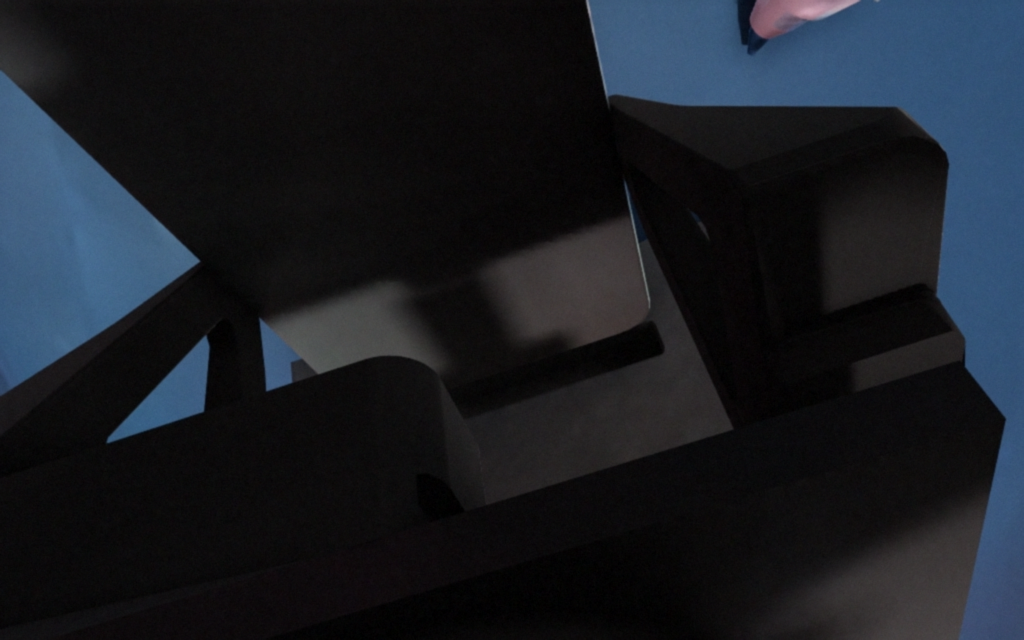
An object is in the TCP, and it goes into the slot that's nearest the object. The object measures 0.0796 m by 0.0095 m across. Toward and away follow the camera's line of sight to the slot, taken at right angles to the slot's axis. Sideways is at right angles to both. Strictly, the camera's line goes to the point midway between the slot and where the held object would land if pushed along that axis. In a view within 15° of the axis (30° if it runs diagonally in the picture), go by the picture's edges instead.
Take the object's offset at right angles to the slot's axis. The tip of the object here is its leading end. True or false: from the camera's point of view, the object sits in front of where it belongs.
False
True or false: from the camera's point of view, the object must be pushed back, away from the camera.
False
